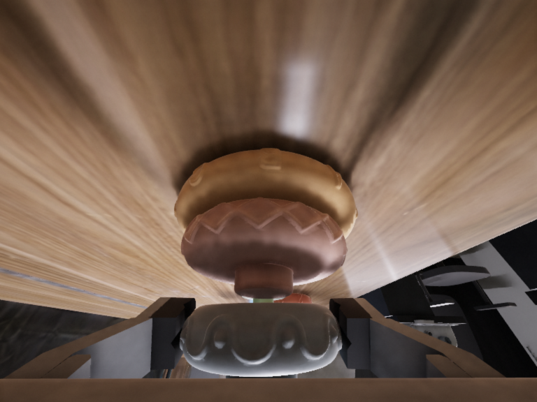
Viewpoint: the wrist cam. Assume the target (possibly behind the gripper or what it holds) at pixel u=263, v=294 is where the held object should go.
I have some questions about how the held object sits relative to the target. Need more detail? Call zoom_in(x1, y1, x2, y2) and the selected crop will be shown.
zoom_in(150, 192, 360, 402)
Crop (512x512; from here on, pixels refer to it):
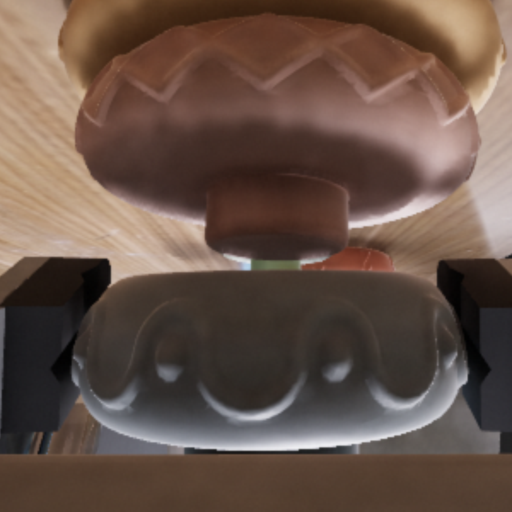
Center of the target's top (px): (276, 249)
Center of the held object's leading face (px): (273, 277)
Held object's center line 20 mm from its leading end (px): (272, 428)
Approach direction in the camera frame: [0.01, -0.78, 0.63]
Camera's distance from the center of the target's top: 8.5 cm
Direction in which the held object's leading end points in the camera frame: [-0.01, -0.83, 0.55]
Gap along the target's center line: 3.7 mm
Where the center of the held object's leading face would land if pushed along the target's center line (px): (274, 254)
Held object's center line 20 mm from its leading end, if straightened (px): (269, 430)
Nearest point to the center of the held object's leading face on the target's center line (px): (275, 273)

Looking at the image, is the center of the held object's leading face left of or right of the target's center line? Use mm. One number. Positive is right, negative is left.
-0.4

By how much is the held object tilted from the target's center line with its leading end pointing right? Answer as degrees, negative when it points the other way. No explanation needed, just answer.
-1
